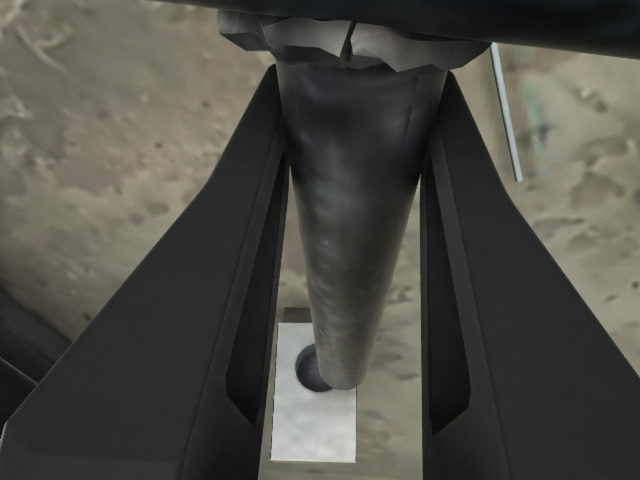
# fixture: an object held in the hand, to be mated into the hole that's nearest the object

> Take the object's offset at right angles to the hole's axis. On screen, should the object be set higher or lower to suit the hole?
higher

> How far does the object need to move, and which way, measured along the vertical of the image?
2 mm toward the top
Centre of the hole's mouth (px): (319, 367)
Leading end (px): (343, 365)
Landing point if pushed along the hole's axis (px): (343, 370)
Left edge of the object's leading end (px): (318, 365)

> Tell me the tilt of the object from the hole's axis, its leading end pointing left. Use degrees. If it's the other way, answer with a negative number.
0.4

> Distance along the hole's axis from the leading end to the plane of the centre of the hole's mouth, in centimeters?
Can't tell exactly when looking along the axis: probably 0 to 3.7 cm. A side view would help.
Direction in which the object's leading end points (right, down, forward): [0.02, 0.36, 0.93]

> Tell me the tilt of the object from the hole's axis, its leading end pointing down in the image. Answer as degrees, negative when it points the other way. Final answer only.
-1.0
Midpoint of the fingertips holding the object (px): (359, 86)
